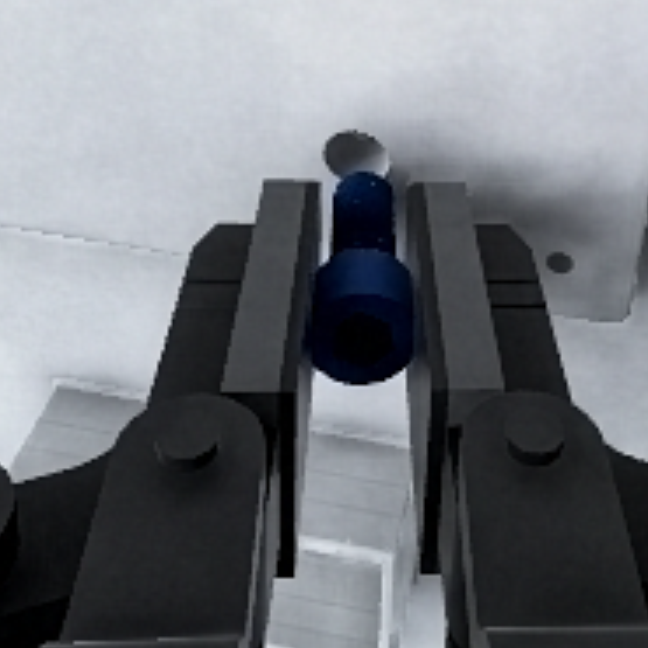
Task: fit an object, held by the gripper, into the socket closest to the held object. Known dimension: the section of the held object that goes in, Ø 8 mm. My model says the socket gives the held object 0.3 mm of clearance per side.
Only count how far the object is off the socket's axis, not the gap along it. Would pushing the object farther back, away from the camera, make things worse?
Yes
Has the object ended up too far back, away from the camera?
Yes
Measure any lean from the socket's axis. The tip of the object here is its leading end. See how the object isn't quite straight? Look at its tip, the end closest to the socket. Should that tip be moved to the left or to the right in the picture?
Right
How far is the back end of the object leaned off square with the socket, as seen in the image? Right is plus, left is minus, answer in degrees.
10.3°
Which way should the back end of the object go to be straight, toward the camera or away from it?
Away from the camera, by 11.5°.
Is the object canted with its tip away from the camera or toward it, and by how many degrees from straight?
Tip away from the camera, 11.5°
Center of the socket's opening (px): [356, 158]
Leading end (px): [363, 195]
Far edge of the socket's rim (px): [347, 182]
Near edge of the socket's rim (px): [365, 134]
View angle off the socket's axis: 41.1°
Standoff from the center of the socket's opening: 4 mm
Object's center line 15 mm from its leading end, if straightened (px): [334, 277]
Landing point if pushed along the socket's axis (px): [370, 175]
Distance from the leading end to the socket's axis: 3 mm
